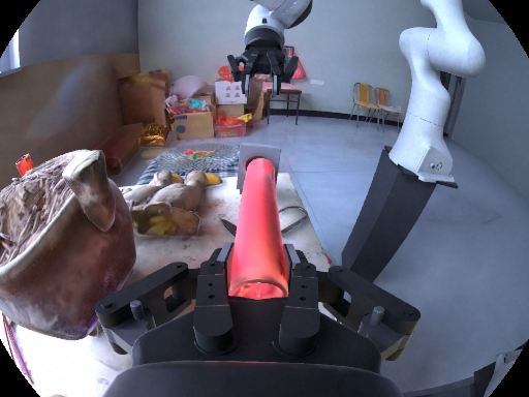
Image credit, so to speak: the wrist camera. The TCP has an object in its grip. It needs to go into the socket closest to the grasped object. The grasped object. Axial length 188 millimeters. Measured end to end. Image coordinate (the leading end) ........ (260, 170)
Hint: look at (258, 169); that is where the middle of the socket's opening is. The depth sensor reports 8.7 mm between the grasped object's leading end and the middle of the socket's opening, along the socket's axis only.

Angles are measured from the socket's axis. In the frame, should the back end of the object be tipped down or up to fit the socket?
up

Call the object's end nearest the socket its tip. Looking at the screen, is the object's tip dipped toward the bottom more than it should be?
No
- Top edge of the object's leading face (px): (260, 157)
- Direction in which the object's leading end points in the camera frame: [-0.01, -0.51, 0.86]
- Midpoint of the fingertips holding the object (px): (258, 257)
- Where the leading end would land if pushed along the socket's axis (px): (260, 169)
